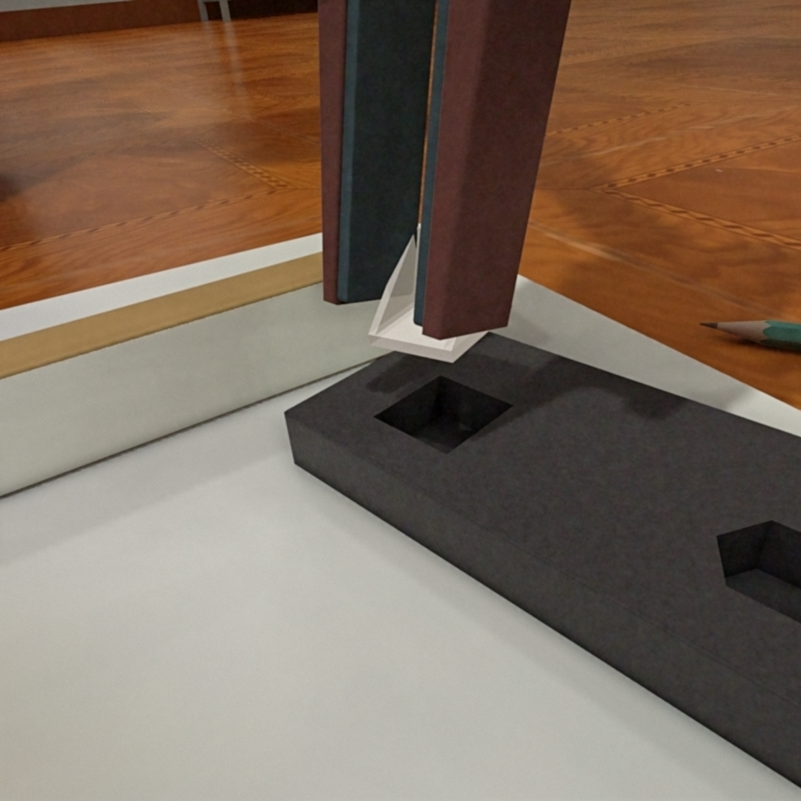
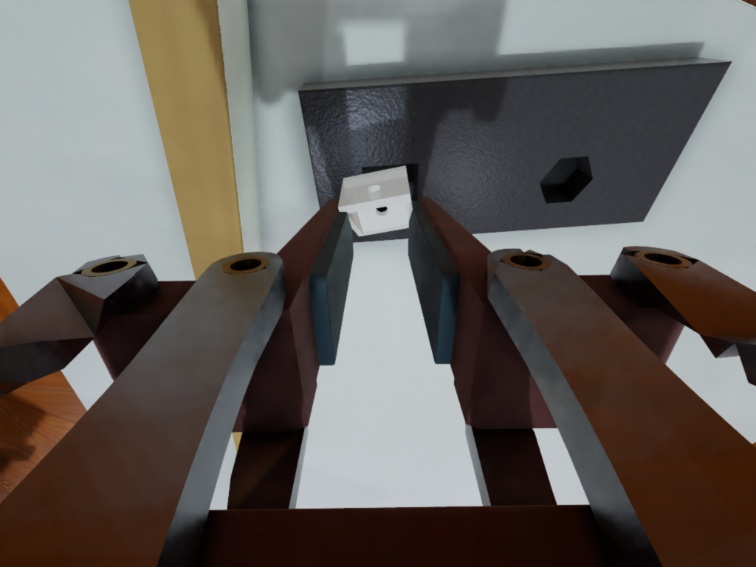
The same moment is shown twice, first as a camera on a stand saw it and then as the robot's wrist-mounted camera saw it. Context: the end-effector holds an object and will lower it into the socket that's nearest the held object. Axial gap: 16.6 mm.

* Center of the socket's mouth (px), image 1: (443, 411)
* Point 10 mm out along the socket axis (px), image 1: (441, 372)
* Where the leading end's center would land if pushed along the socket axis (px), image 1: (441, 394)
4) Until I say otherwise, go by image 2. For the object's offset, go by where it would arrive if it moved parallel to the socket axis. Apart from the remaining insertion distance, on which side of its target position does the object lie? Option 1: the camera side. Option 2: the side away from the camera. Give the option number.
1
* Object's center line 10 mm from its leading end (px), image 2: (380, 216)
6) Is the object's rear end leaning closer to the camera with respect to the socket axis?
No
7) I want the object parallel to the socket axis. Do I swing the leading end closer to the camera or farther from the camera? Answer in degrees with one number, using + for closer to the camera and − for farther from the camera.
-1.6
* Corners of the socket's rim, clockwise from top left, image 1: (373, 416), (440, 375), (513, 405), (446, 454)
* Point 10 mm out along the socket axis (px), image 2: (393, 204)
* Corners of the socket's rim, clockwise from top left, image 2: (361, 167), (418, 163), (416, 216), (365, 220)
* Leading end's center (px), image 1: (438, 330)
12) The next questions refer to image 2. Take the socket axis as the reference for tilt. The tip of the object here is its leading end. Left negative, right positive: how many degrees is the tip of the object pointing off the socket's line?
3.5°
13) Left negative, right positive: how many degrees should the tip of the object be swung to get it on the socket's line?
-3.5°
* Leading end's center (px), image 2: (380, 201)
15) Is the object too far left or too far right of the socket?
left
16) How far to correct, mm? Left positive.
-4.2 mm
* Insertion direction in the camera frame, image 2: [-0.06, -0.65, 0.76]
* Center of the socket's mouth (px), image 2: (390, 193)
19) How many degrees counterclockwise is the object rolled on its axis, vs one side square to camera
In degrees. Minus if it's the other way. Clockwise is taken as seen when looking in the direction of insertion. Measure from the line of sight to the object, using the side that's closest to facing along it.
10.6
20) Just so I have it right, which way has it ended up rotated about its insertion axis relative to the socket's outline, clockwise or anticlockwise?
Anticlockwise
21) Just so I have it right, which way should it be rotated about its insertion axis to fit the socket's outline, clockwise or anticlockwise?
Clockwise
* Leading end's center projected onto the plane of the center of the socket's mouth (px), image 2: (378, 182)
